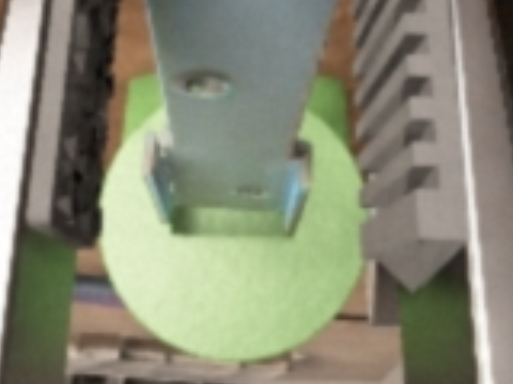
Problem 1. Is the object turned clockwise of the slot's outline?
Yes.
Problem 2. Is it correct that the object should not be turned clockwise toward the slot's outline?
Yes
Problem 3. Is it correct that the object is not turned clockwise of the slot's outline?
No
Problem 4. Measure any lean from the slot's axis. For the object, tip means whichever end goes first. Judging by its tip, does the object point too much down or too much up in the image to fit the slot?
down
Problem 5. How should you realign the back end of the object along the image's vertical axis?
Tilt it down
